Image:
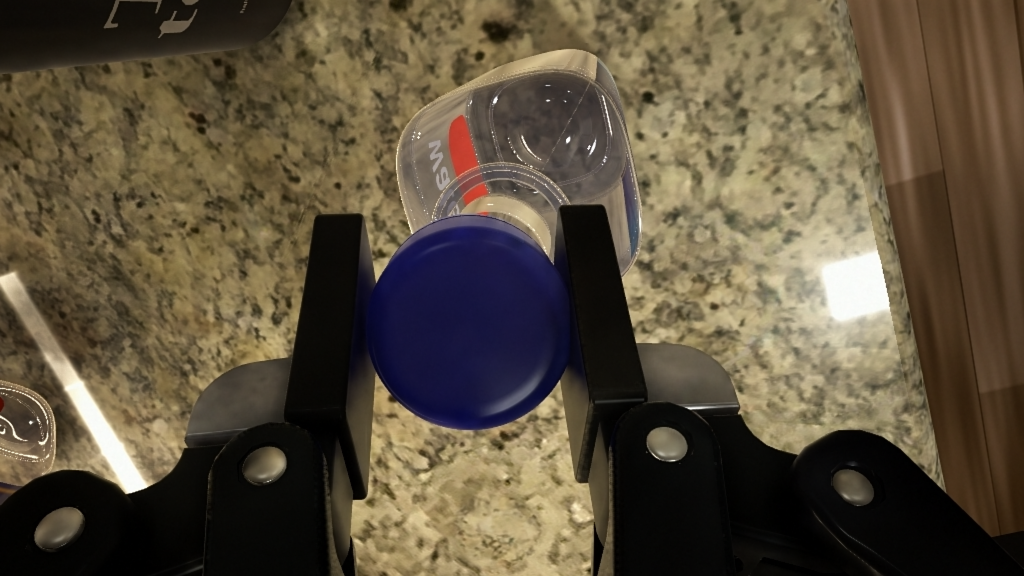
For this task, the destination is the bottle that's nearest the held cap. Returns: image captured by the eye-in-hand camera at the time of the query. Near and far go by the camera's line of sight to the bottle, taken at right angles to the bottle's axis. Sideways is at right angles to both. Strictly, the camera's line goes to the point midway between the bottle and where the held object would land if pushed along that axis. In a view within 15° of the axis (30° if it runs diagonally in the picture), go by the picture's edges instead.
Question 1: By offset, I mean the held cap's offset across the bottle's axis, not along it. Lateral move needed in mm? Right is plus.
0.6 mm

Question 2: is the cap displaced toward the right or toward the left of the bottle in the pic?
toward the left

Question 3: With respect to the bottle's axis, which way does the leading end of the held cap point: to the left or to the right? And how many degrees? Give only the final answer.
5 deg left

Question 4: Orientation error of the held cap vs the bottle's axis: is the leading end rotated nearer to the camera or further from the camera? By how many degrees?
15 deg further

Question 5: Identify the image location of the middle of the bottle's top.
(491, 264)

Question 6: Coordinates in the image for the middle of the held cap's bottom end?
(470, 303)

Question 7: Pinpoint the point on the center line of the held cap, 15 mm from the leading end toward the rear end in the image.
(471, 321)

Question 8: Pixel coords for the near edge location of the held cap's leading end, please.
(504, 220)

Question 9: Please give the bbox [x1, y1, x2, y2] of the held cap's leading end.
[380, 213, 559, 389]

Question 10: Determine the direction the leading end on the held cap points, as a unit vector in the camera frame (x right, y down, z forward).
[-0.06, -0.17, 0.98]

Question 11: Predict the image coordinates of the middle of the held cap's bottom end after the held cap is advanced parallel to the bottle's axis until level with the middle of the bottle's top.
(488, 263)
